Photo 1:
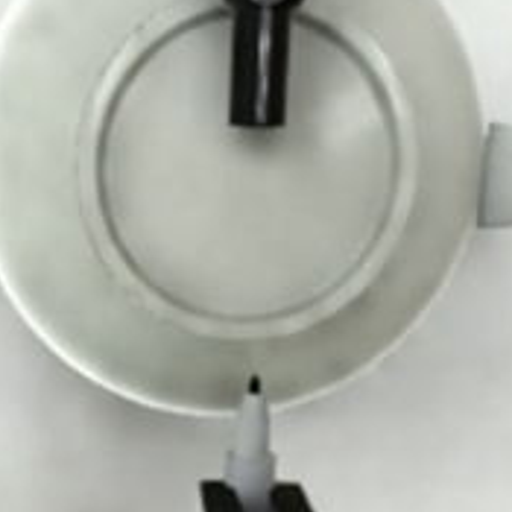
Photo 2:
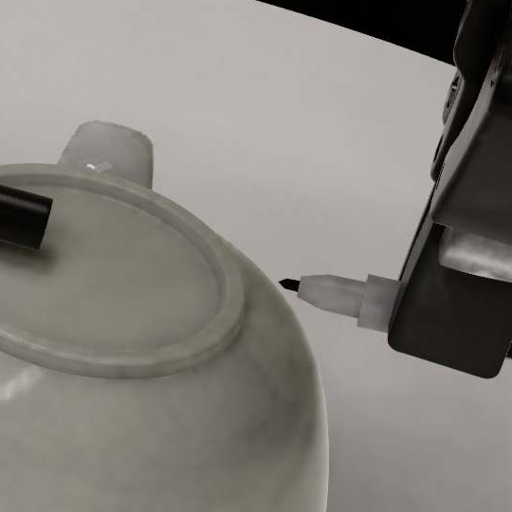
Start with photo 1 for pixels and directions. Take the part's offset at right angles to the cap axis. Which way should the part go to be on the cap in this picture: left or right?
left

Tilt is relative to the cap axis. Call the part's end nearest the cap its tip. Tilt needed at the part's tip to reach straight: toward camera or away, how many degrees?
Toward, 4°
